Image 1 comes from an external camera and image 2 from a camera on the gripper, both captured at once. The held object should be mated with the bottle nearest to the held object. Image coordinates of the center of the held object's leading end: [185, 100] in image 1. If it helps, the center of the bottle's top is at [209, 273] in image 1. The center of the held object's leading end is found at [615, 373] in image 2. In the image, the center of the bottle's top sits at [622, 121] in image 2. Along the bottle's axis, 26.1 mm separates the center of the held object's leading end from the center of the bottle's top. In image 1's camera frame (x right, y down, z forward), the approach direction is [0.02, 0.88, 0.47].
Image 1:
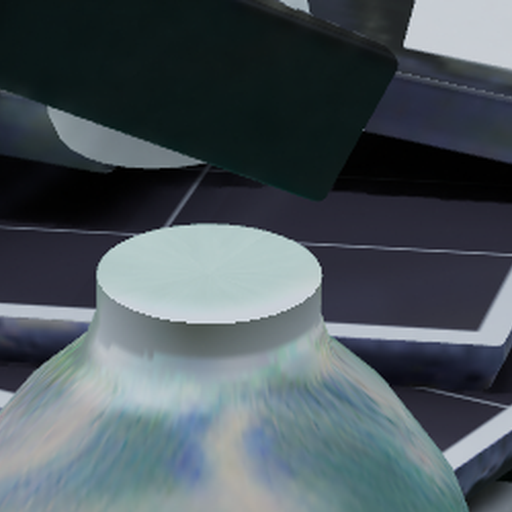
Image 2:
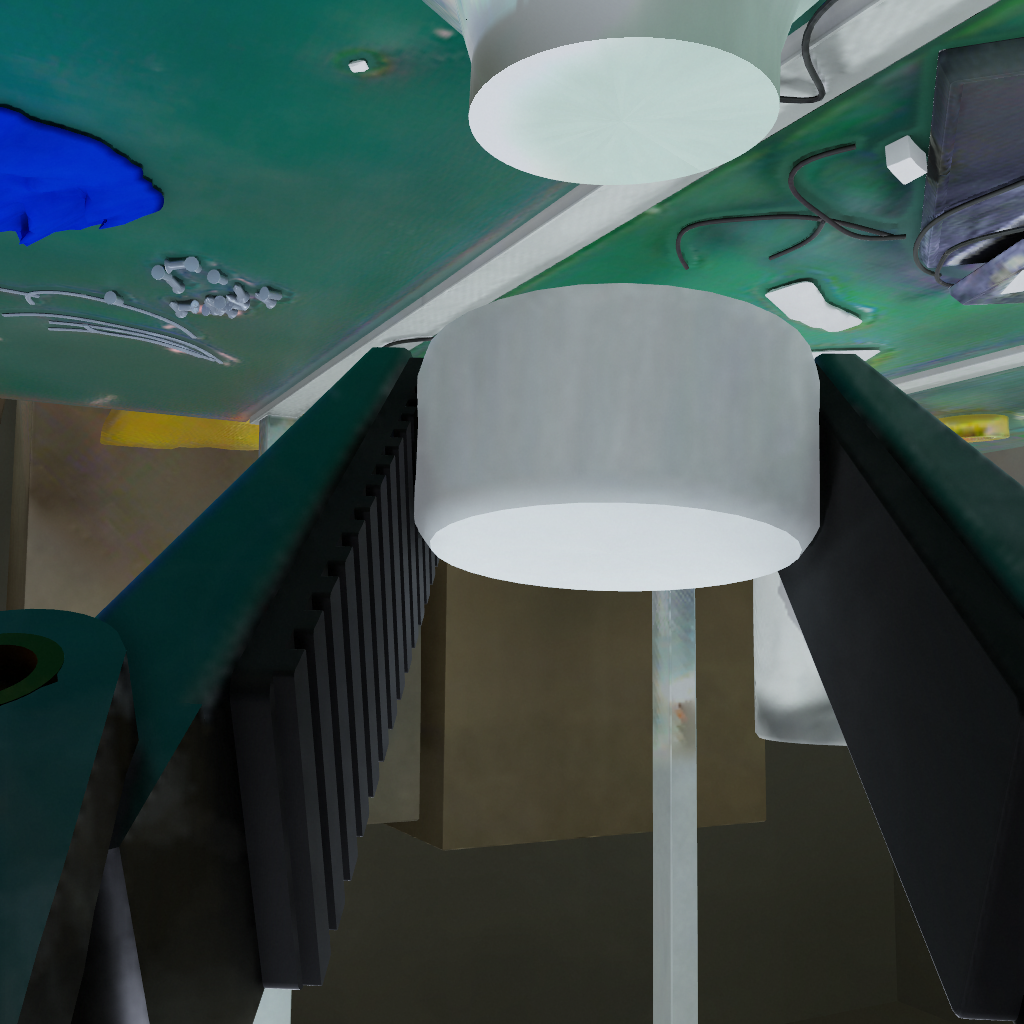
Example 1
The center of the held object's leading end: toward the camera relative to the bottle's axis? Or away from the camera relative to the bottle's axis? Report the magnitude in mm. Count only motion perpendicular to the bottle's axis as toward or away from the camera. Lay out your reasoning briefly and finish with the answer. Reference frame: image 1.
Image 1: leading end at [185, 100], bottle at [209, 273]
Image 2: leading end at [615, 373], bottle at [622, 121]
Let g be the gap along the axis, d the offset away from image 1's camera, and s the offset to the right in image 1
s ≈ -3.2 mm
In image 1 it looks 22.5 mm out along the axis: 0.9 g + 0.44 d = 22.5
In image 2 it looks -0.7 mm across the axis (right is positive): 0.93 d - 0.38 s = -0.7
Solving: g = 26.0 mm, d = -2.1 mm
So: toward, 2.1 mm
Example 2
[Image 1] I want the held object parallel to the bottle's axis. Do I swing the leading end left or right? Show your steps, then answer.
Leading end at [185, 100]
10 mm back along its center line: [174, 33]
If it were straight, that would be at [186, 30]
The difference has a component of 11.2 px left
At about 7.71 px/mm, that's 11.2 / 7.71 = 1.5 mm
Its rear end leans asin(1.5 / 10) = 9° that way, so its leading end points right
So: left
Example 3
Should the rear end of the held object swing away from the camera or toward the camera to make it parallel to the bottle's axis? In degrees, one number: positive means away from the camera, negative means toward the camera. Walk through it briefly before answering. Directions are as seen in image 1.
Leading end at [185, 100]
10 mm back along its center line: [174, 33]
If it were straight, that would be at [186, 30]
The difference has a component of 2.3 px toward the camera
At about 3.09 px/mm, that's 2.3 / 3.09 = 0.7 mm
Its rear end leans asin(0.7 / 10) = 4° that way, so its leading end points away from the camera
So: +4
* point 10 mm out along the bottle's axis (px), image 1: [209, 205]
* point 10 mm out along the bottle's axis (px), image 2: [622, 219]
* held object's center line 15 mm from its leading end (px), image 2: [613, 531]
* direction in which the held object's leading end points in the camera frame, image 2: [0.04, -0.96, 0.27]
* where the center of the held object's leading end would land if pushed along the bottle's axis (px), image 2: [614, 103]
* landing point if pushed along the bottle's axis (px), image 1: [185, 279]
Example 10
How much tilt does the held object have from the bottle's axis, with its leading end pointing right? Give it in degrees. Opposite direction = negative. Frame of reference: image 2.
+1
